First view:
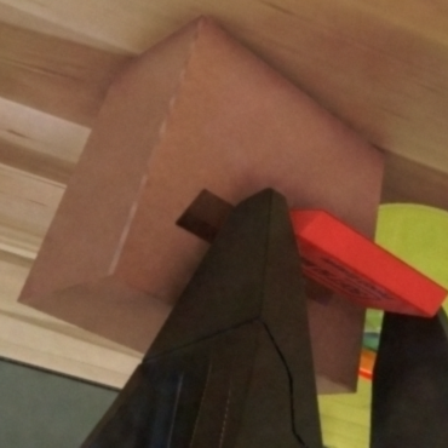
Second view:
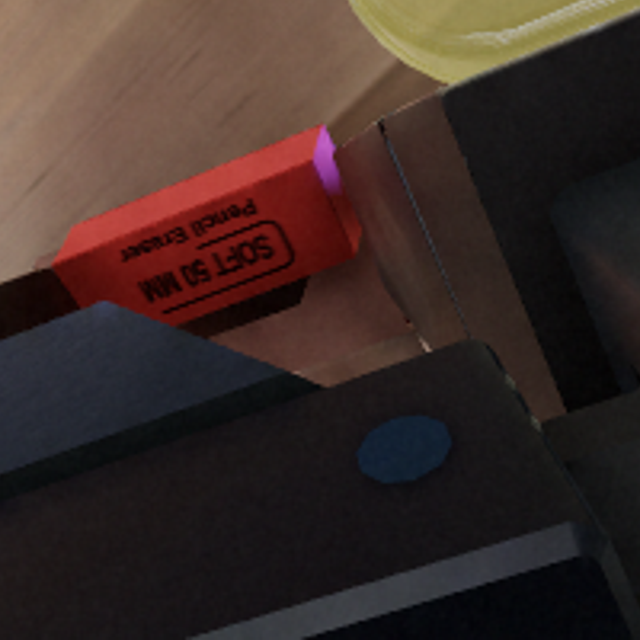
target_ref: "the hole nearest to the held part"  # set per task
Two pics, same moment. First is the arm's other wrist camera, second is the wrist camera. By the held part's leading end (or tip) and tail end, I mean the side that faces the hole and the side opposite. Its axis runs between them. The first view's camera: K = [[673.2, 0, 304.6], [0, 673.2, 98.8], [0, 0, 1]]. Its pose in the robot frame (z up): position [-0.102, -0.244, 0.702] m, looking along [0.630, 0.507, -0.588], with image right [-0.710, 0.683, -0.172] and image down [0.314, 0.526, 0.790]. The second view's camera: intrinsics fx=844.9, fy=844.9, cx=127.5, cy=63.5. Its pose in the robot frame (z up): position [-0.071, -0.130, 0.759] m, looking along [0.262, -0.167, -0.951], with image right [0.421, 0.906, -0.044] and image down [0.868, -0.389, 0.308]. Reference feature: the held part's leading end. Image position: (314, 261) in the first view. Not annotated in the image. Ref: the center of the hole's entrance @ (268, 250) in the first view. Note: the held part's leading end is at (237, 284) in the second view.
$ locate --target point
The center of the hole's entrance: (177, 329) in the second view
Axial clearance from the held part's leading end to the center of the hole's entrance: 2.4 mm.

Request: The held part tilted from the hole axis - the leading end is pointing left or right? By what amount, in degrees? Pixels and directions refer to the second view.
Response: Right, 3°
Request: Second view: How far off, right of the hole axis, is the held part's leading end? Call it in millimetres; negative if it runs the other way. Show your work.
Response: Leading end at (237, 284), hole at (177, 329)
Gap along the axis ≈ 2.4 mm
Pushed straight in, it lands at (243, 297)
Its miss has a component of 72.8 px right
Scale that way ≈ 6.42 px/mm
Offset = 72.8 / 6.42 = 11.3 mm
Answer: 11.3
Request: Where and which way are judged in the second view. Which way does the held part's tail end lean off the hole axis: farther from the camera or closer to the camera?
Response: Closer
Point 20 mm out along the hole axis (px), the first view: (339, 232)
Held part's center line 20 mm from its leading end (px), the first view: (381, 266)
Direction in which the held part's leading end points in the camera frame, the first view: [-0.65, 0.13, 0.75]
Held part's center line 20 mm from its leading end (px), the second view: (186, 194)
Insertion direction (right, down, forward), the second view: [0.42, 0.87, 0.26]
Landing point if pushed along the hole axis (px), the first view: (306, 263)
